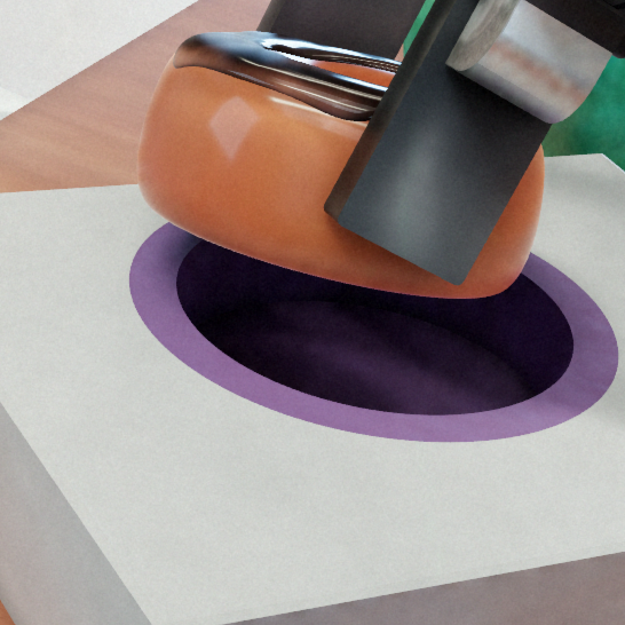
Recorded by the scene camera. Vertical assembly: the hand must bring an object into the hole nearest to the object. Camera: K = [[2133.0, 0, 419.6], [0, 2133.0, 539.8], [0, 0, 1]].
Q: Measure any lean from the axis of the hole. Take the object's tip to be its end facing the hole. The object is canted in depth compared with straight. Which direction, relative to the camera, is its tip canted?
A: Toward the camera

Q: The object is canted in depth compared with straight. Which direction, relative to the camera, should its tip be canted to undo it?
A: Away from the camera

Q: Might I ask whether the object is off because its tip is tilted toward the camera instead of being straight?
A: Yes

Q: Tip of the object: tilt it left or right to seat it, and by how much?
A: Right by 3°

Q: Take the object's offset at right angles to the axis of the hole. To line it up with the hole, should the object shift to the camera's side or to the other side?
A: the camera's side

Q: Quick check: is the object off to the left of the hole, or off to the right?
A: It's off to the left.

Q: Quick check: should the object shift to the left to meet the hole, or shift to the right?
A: It should shift to the right.
